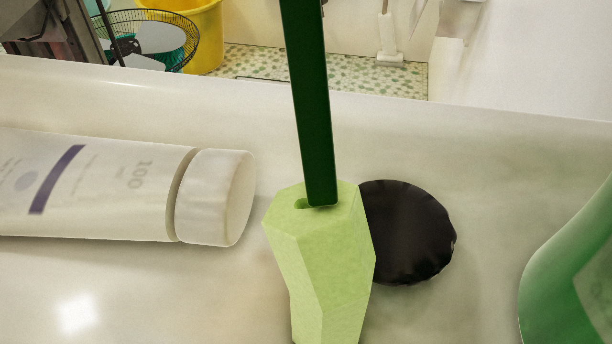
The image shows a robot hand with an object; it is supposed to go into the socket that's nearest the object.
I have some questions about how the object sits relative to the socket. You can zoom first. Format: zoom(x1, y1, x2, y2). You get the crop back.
zoom(240, 80, 380, 220)
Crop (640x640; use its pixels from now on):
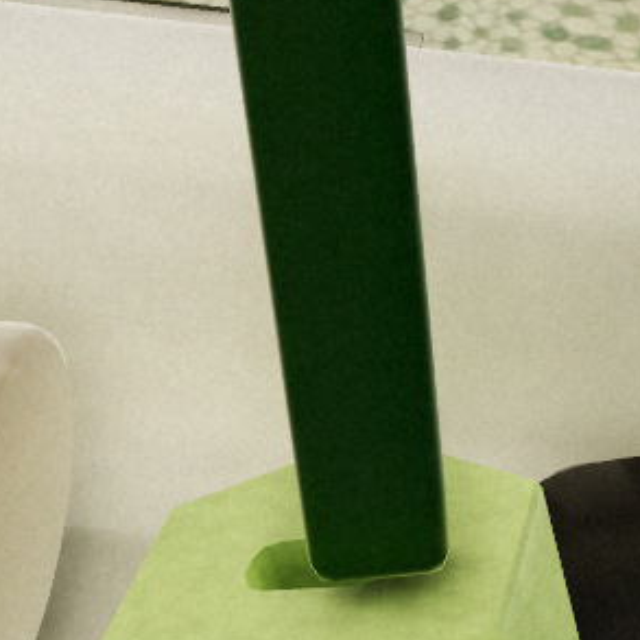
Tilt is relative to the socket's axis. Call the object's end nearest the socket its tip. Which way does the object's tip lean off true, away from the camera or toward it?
Away
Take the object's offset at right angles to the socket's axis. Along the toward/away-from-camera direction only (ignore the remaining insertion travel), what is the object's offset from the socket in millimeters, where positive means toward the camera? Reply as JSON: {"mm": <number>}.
{"mm": 3.8}
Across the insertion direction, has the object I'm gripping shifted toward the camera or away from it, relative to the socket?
It has shifted toward the camera.
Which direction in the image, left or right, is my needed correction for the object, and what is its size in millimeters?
Left, 3.7 mm
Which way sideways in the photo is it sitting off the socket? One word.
right
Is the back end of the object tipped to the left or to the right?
right
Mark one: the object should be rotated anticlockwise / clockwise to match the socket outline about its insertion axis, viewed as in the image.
clockwise
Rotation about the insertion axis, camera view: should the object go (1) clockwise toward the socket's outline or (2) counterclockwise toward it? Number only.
1
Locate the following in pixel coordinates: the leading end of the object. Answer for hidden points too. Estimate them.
[380, 565]
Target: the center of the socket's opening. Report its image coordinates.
[319, 562]
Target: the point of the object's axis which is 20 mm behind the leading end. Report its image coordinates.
[349, 294]
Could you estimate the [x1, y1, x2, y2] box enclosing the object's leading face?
[310, 540, 451, 591]
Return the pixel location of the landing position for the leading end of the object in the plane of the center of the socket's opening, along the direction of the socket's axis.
[384, 576]
